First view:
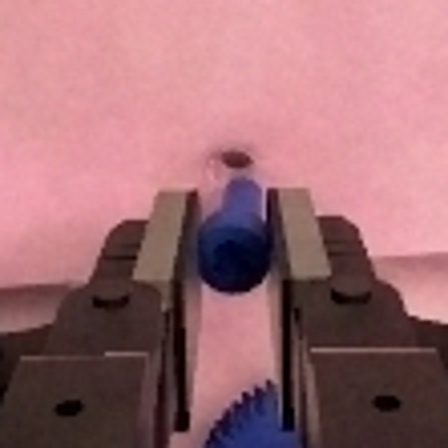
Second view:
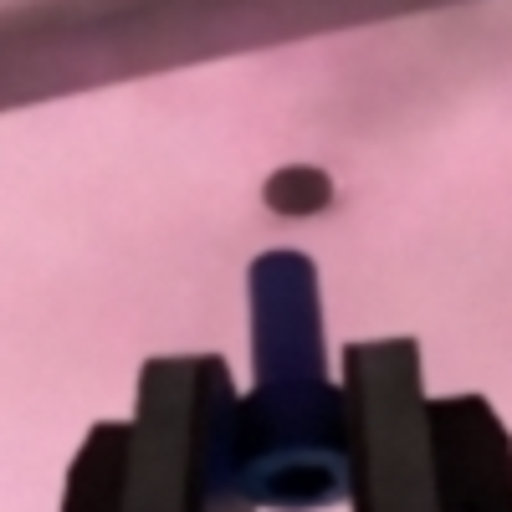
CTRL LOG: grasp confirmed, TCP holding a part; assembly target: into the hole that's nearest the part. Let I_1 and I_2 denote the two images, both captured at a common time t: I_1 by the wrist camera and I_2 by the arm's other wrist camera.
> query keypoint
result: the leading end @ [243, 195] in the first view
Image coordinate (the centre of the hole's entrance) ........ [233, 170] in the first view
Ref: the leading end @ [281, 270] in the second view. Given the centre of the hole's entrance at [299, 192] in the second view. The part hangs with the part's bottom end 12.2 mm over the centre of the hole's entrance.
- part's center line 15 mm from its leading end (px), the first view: [237, 229]
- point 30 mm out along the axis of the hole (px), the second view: [320, 405]
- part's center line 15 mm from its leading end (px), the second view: [291, 381]
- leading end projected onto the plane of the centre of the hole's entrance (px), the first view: [246, 173]
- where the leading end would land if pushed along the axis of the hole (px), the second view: [276, 192]
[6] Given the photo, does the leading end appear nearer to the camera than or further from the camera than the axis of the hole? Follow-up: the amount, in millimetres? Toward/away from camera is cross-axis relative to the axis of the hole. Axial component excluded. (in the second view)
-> 0.3 mm nearer
